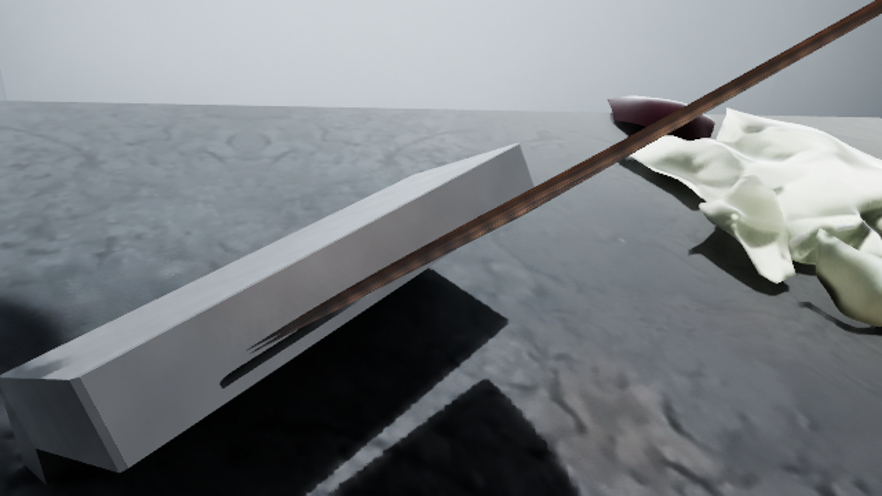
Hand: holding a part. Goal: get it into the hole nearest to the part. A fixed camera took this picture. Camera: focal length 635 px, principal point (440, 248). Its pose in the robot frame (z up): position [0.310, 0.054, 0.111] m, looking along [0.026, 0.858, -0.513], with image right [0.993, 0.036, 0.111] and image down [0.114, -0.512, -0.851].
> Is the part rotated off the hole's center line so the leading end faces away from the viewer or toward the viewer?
away
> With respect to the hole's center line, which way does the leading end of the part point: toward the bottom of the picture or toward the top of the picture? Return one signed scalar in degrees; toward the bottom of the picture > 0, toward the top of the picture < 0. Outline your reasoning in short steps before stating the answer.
Leading end at (409, 271)
50 mm back along its center line: (603, 162)
If it were straight, that would be at (645, 234)
The difference has a component of 76.0 px toward the top of the picture
At about 7.0 px/mm, that's 76.0 / 7.0 = 10.9 mm
Its back end leans asin(10.9 / 50) = 13° that way, so its leading end points toward the bottom of the picture
Answer: 13
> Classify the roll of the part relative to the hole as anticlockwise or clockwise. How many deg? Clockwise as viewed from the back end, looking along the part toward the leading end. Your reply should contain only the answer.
5 degrees clockwise
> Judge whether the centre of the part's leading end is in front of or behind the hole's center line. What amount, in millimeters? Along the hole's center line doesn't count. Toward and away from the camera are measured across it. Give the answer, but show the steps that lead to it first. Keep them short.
Leading end at (409, 271), hole at (380, 282)
Gap along the axis ≈ 6.4 mm
Pushed straight in, it lands at (388, 274)
Its miss has a component of 9.0 px away from the viewer
Scale that way ≈ 3.68 px/mm
Offset = 9.0 / 3.68 = 2.4 mm
Answer: 2.4 mm behind
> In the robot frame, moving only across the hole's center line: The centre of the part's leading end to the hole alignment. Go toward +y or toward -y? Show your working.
Move toward the bottom of the picture ≈ 1.4 mm, along [0.26, -0.53, -0.81]
Move away from the viewer ≈ -2.5 mm, along [0.68, 0.69, -0.23]
y: 1.4 × -0.53 + -2.5 × 0.69 = -2.5 mm
Answer: -y
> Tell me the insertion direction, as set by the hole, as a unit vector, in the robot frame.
[-0.68, 0.49, -0.54]
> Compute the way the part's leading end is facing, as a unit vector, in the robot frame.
[-0.52, 0.45, -0.73]
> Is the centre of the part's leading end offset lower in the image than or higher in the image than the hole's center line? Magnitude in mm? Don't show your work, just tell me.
1.4 mm higher
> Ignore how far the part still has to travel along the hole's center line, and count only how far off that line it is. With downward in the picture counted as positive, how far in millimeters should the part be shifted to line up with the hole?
+1.4 mm
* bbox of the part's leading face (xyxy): [242, 213, 520, 358]
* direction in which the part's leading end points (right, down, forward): [-0.58, 0.33, 0.74]
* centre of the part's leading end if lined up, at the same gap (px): (401, 279)
